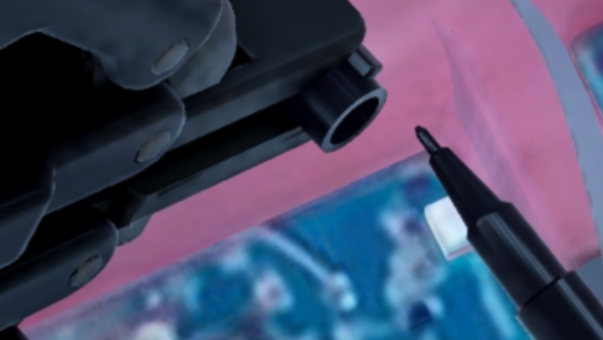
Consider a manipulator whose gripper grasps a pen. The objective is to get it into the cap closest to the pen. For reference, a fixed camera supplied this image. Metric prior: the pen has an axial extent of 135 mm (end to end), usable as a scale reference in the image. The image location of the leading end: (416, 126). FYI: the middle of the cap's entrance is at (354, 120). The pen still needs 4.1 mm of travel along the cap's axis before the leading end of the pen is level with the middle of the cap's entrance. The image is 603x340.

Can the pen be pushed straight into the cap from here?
No. Swing the pen's tail end 6 degrees right and 10 degrees closer to the camera, pivoting on its leading end. Move the pen 5.1 mm left and 6.5 mm closer to the camera. Then push it straight in.
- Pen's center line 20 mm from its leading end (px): (513, 252)
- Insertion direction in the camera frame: [-0.66, -0.70, 0.27]
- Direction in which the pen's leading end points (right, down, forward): [-0.61, -0.79, 0.10]
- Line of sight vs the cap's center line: 72 degrees
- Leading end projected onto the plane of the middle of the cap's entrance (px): (395, 104)
